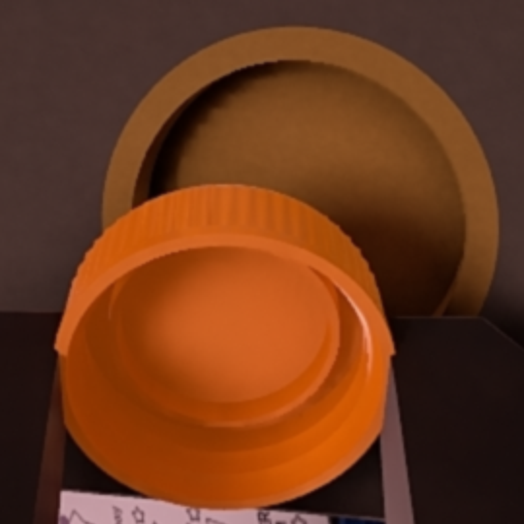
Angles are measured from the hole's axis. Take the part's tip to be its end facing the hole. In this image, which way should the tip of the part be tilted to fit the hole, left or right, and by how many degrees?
Right, 12 degrees
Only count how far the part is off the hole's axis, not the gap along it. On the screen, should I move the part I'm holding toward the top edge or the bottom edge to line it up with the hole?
top
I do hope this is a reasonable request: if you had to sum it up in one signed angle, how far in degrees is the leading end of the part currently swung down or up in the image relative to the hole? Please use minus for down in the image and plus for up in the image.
+17°
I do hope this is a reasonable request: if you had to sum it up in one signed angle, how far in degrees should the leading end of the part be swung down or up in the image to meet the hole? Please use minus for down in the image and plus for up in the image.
-17°
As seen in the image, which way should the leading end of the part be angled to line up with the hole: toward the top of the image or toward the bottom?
bottom
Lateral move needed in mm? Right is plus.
4 mm
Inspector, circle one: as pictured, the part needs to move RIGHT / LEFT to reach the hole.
Right
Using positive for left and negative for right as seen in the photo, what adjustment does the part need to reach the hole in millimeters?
-4 mm
